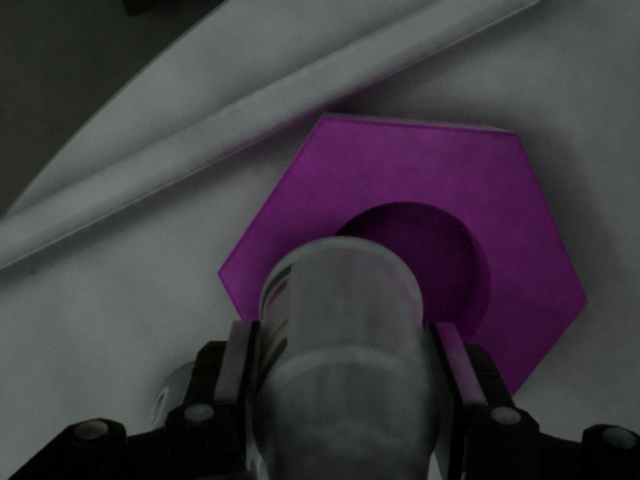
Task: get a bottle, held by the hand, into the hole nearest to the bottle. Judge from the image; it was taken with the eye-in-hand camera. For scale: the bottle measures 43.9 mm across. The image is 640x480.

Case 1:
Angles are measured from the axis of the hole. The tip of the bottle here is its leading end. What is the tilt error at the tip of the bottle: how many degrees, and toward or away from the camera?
11.0° toward the camera
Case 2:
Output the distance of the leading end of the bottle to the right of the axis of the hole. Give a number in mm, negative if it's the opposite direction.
-17.9
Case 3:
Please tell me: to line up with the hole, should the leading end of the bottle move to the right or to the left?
right
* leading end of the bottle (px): (340, 309)
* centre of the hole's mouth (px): (403, 288)
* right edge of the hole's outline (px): (490, 271)
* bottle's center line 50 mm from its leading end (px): (346, 425)
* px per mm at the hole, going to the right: 3.6
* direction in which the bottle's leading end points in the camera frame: [0.00, -0.39, 0.92]
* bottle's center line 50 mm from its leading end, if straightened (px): (344, 383)
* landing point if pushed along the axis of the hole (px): (340, 302)
